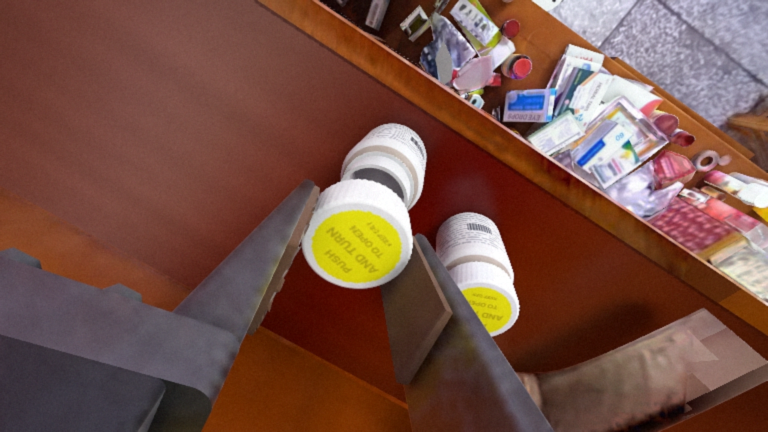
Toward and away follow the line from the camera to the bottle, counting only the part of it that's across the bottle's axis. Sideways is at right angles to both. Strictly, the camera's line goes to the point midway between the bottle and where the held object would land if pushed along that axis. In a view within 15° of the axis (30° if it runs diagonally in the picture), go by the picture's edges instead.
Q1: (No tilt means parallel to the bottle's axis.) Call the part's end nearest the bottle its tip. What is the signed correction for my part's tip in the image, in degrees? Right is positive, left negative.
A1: 10.4°

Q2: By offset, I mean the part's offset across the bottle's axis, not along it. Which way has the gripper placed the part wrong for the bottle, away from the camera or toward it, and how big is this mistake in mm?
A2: Away from the camera, 1.7 mm.

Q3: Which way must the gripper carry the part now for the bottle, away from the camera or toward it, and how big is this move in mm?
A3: Toward the camera, 1.7 mm.
